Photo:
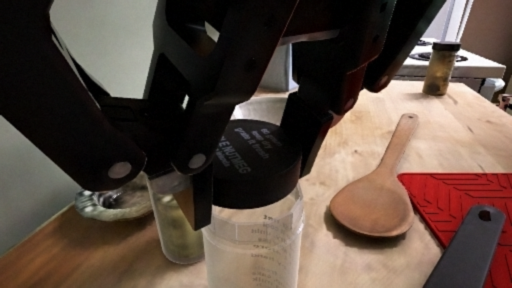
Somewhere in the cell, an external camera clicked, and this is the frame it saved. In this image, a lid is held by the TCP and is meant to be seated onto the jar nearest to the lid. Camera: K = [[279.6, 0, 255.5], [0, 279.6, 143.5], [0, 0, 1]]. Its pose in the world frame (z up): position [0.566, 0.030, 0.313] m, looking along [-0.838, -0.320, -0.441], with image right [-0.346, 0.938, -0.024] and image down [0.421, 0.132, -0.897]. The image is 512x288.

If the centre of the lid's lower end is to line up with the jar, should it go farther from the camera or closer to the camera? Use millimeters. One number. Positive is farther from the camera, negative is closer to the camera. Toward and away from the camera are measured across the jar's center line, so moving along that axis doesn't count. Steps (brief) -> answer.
Leading end at (242, 169), jar at (251, 189)
Gap along the axis ≈ 5.7 mm
Pushed straight on, it lands at (242, 180)
Its miss has a component of 9.5 px farther from the camera
Scale that way ≈ 1.28 px/mm
Offset = 9.5 / 1.28 = 7.4 mm
Answer: -7.4
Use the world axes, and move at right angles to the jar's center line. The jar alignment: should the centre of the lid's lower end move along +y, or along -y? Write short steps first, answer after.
Move right ≈ 3.8 mm, along [-0.40, 0.92, 0.00]
Move farther from the camera ≈ -7.4 mm, along [-0.92, -0.40, 0.00]
y: 3.8 × 0.92 + -7.4 × -0.4 = 6.5 mm
Answer: +y
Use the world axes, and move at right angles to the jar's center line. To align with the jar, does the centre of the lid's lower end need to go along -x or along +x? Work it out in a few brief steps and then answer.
Move right ≈ 3.8 mm, along [-0.40, 0.92, 0.00]
Move farther from the camera ≈ -7.4 mm, along [-0.92, -0.40, 0.00]
x: 3.8 × -0.4 + -7.4 × -0.92 = 5.3 mm
Answer: +x
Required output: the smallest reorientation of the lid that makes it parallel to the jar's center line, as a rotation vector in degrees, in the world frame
[4, -4, 0]
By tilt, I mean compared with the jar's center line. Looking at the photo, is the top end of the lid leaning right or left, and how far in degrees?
Right, 2°
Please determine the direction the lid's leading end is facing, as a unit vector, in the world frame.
[-0.07, -0.07, -1.00]
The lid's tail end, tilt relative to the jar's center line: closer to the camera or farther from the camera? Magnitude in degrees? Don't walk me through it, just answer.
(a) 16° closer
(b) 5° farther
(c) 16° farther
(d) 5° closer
d
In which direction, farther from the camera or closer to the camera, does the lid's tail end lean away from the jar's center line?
closer
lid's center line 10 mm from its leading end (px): (242, 151)
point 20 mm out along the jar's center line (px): (250, 148)
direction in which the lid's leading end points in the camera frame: [-0.02, 0.86, 0.52]
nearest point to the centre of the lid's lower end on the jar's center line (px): (251, 178)
